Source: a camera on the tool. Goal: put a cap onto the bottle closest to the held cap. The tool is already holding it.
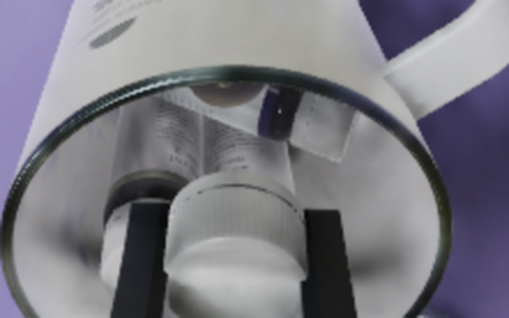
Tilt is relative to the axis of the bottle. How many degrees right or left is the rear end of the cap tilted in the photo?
4° left.
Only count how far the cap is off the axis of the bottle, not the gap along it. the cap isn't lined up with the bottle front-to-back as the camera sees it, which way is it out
back, away from the camera
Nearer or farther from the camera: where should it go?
nearer
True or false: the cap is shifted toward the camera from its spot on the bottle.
False
